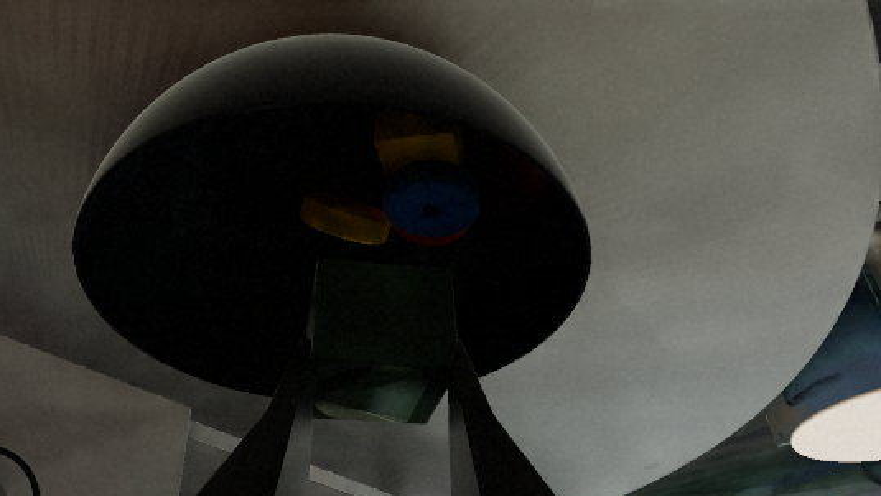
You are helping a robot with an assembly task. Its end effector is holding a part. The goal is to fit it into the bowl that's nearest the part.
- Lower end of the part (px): (374, 300)
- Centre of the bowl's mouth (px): (333, 297)
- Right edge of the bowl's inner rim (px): (576, 298)
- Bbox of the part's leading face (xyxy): [306, 256, 452, 336]
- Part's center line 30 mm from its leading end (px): (375, 394)
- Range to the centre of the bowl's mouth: 23.2 cm
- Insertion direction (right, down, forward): [0.00, -0.83, 0.56]
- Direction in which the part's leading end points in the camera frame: [0.01, -0.84, 0.54]
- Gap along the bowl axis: 21 mm
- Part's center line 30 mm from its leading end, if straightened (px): (376, 393)
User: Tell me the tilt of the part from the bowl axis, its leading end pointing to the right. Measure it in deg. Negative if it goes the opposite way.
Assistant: 0
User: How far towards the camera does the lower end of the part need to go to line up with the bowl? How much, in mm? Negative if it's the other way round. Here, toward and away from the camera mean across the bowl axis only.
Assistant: -30
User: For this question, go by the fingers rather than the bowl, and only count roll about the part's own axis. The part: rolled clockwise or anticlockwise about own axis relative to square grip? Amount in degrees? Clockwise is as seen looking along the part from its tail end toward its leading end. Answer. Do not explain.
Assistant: Clockwise, 10 degrees
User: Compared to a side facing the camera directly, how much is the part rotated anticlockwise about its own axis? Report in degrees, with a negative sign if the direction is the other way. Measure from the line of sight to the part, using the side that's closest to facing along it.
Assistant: -9
